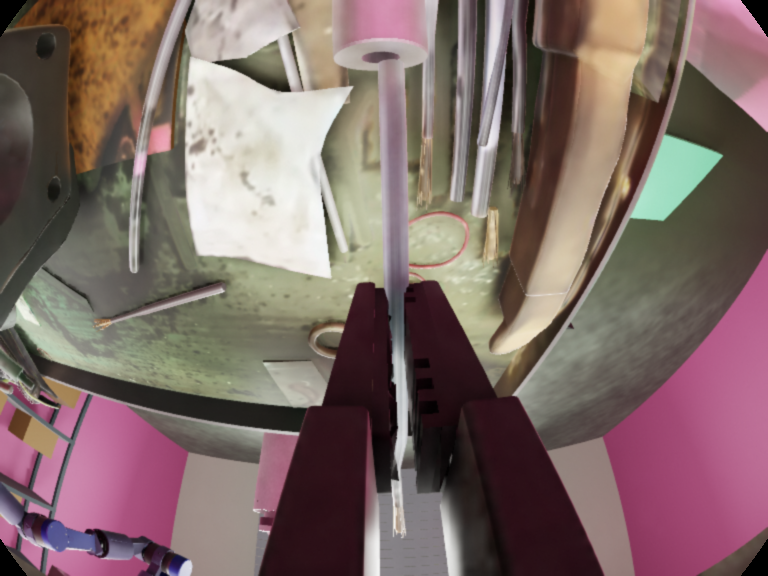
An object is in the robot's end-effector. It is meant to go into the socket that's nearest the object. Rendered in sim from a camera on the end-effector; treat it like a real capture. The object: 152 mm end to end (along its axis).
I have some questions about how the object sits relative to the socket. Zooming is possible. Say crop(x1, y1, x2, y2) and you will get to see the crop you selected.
crop(290, 10, 470, 190)
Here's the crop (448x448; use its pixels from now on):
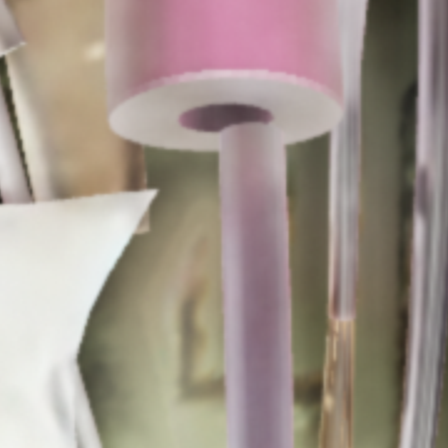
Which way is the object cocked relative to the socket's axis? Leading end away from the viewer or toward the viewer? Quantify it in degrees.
Away, 1.2°
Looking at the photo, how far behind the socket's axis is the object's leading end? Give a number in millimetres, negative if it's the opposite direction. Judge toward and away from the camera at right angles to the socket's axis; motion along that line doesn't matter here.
-2
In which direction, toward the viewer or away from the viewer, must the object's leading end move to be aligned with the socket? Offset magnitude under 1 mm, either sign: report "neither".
Away
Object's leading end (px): x=251, y=132
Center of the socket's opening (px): x=225, y=118
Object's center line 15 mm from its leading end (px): x=258, y=320
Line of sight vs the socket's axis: 70.3°
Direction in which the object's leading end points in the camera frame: [-0.03, -0.93, -0.36]
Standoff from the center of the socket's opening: 2 mm
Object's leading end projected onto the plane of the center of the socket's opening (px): x=250, y=111
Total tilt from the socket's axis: 1.2°
